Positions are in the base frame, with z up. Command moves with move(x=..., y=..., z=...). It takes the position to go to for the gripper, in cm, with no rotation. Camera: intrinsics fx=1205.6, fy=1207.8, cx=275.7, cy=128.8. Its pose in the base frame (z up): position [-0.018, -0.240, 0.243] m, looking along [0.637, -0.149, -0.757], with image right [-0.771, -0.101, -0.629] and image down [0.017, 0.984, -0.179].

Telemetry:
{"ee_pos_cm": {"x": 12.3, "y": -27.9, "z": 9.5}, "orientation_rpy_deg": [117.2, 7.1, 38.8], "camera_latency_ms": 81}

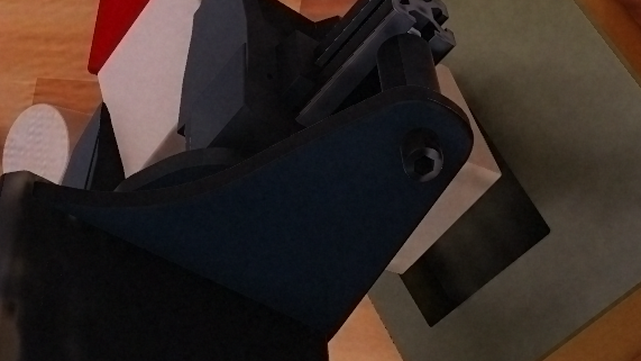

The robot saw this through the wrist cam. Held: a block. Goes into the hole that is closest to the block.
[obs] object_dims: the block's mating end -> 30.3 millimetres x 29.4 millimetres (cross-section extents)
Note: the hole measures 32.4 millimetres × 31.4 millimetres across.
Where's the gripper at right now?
{"x": 12.3, "y": -27.9, "z": 9.5}
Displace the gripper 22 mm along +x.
move(x=14.5, y=-27.9, z=9.5)
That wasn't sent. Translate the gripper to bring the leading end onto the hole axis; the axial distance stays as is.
move(x=12.3, y=-27.1, z=9.5)
